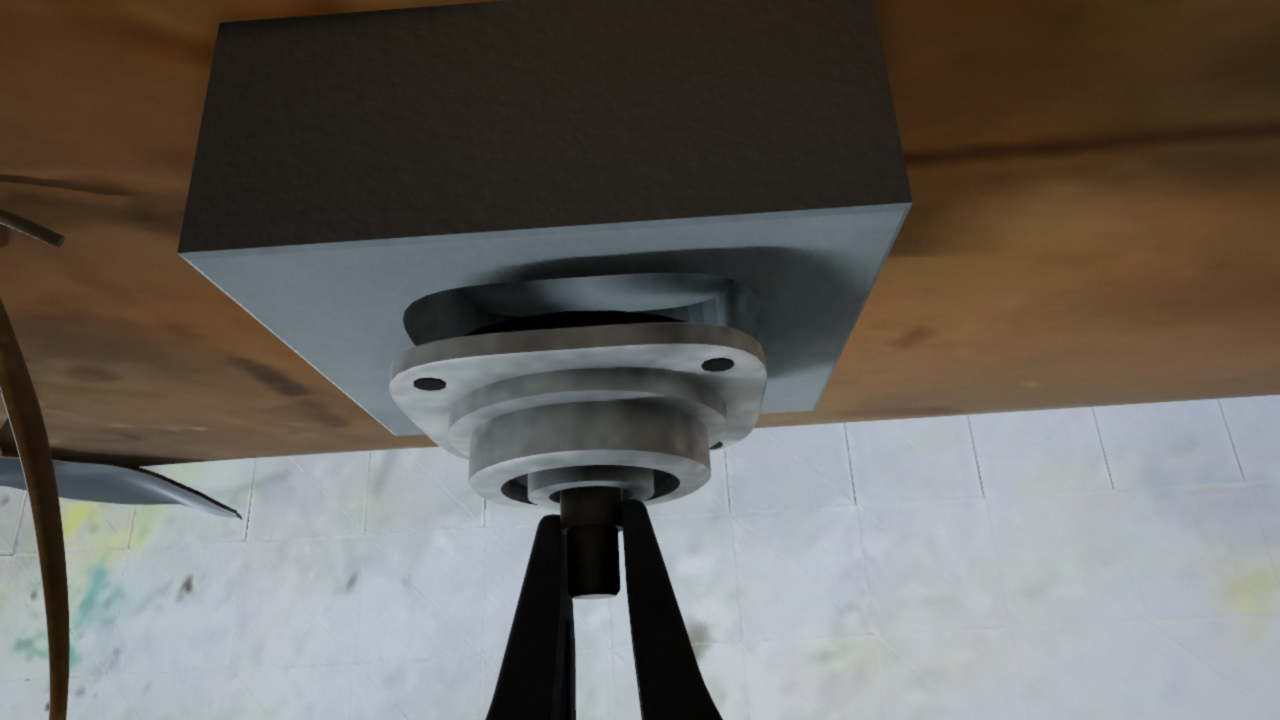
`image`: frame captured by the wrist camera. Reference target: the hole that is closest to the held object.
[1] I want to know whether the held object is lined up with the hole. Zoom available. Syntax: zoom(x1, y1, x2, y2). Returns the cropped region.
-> zoom(220, 10, 930, 720)
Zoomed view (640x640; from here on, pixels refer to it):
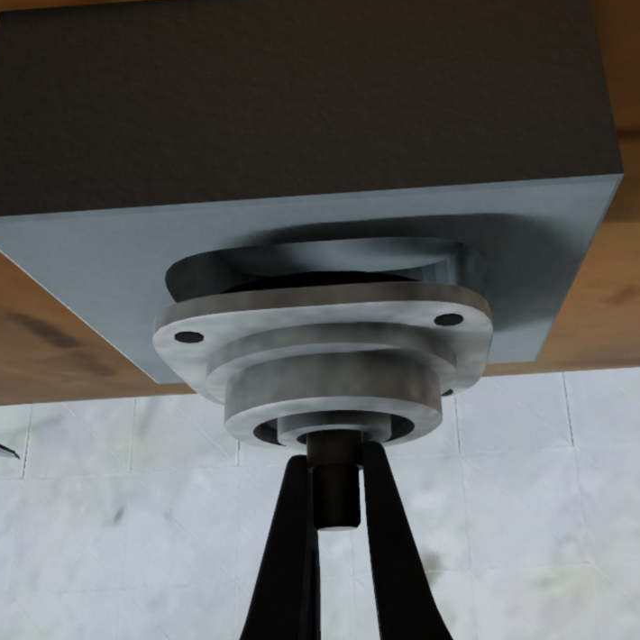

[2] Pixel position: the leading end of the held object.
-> (331, 331)

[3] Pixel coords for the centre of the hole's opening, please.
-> (334, 309)

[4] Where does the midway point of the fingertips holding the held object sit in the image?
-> (337, 459)

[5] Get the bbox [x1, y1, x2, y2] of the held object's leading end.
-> [188, 270, 470, 373]

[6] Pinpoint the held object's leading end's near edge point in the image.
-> (329, 270)

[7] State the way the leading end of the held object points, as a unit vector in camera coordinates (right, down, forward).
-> [-0.05, -0.93, 0.38]

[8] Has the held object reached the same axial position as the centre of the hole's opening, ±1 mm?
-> no

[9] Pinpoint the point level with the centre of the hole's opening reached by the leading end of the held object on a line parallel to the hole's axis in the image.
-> (330, 294)

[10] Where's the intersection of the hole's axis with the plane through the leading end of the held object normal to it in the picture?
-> (335, 344)

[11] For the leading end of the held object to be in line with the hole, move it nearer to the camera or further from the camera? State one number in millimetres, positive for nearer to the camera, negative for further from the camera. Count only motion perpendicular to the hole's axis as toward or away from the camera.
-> -8

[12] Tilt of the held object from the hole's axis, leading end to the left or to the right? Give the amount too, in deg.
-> 0°
